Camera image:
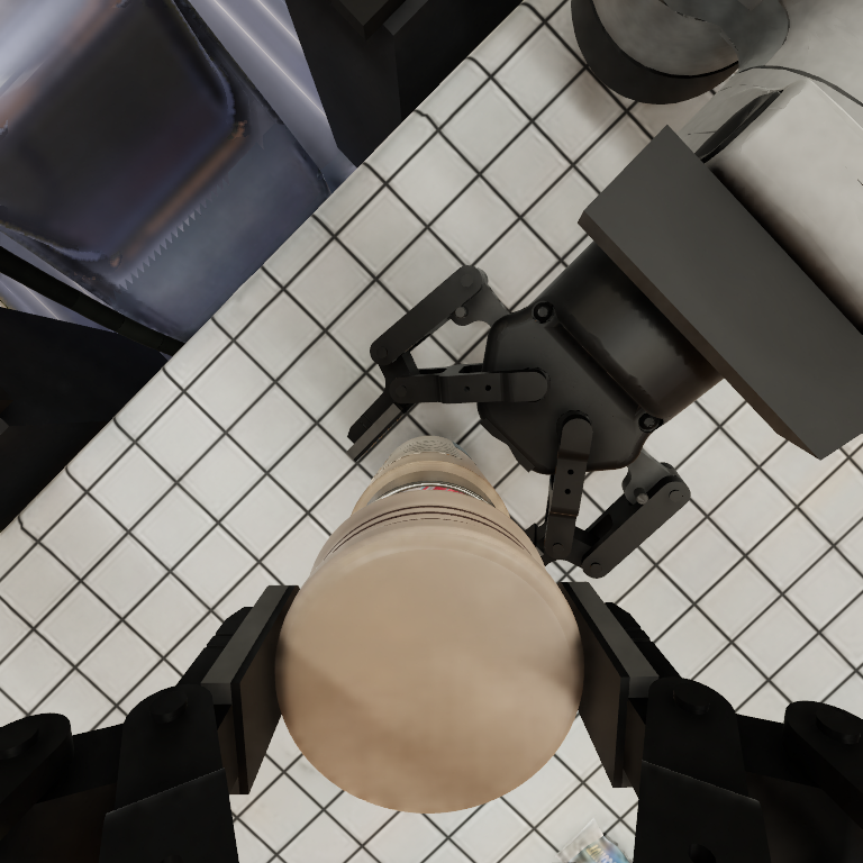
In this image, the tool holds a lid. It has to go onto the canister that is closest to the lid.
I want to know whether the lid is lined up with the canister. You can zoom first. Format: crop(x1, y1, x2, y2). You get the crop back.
crop(240, 460, 620, 840)
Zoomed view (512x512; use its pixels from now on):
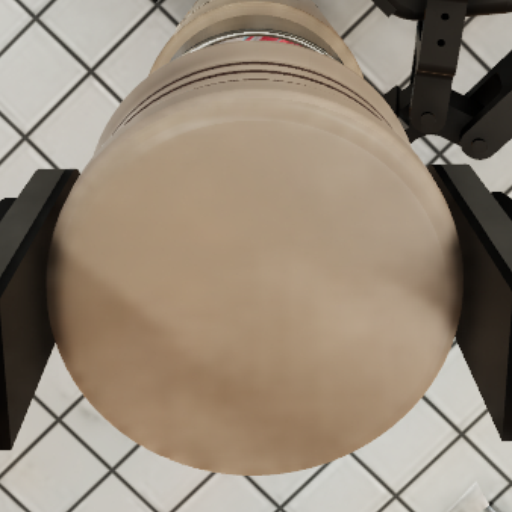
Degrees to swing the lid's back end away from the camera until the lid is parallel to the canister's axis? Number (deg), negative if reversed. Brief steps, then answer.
If it were straight, the lid would be seen about 23° from end-on
It's seen about 29° from end-on
Its back end leans 29 - 23 = 6° away from the camera, so its leading end points toward the camera
Answer: -6
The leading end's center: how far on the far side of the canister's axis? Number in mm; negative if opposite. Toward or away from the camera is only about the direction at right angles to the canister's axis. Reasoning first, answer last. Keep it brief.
Leading end at [253, 197], canister at [256, 144]
Gap along the axis ≈ 28.9 mm
Pushed straight on, it lands at [253, 147]
Its miss has a component of 2.8 px away from the camera
Scale that way ≈ 4.05 px/mm
Offset = 2.8 / 4.05 = 0.7 mm
Answer: +0.7
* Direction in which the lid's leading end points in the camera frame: [-0.02, -0.15, 0.99]
